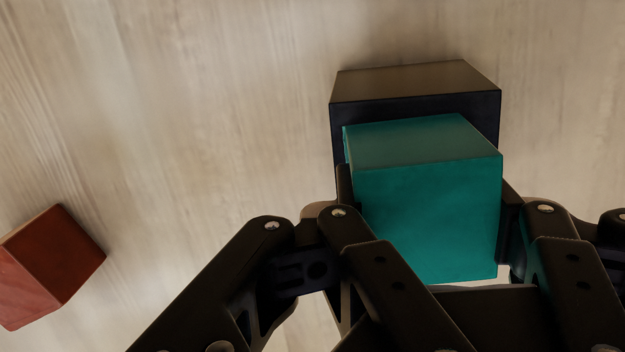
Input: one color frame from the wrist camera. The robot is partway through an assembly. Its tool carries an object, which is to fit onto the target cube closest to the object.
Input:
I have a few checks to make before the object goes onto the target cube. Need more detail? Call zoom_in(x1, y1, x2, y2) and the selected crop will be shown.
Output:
zoom_in(270, 0, 620, 350)
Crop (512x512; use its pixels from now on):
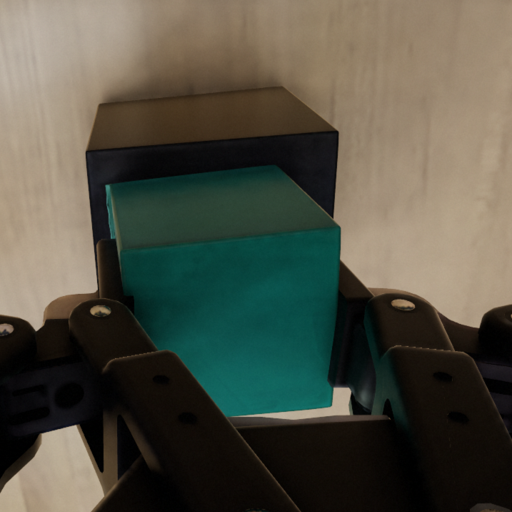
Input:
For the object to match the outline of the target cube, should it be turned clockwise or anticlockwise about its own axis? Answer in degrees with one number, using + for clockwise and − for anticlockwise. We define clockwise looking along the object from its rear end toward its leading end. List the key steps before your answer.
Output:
Across its leading end, its midline runs from (111, 259) to (275, 241)
Matched to the target cube, that would run from (111, 258) to (275, 243)
So it's rolled about 1° anticlockwise
Answer: +1
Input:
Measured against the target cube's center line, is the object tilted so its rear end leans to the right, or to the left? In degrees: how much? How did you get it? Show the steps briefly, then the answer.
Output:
Leading end at (192, 250)
30 mm back along its center line: (214, 301)
If it were straight, that would be at (203, 303)
The difference has a component of 10.6 px to the right
At about 4.35 px/mm, that's 10.6 / 4.35 = 2.4 mm
Its rear end leans asin(2.4 / 30) = 5° that way, so its leading end points to the left
Answer: 5 deg right
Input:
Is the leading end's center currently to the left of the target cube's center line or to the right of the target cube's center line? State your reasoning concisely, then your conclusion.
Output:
Leading end at (192, 250), target cube at (210, 255)
Gap along the axis ≈ 3.5 mm
Pushed straight on, it lands at (191, 245)
Its miss has a component of 16.0 px to the left
Scale that way ≈ 3.61 px/mm
Offset = 16.0 / 3.61 = 4.4 mm
Answer: left
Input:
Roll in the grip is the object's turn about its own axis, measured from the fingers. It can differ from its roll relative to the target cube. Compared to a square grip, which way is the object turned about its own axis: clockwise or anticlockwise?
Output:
anticlockwise
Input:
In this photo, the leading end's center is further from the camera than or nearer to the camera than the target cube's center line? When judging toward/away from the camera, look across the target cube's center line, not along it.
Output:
nearer
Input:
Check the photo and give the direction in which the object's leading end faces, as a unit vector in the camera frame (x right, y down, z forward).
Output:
[0.02, -0.41, 0.91]
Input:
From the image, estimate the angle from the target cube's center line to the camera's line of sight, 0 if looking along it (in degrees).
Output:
26
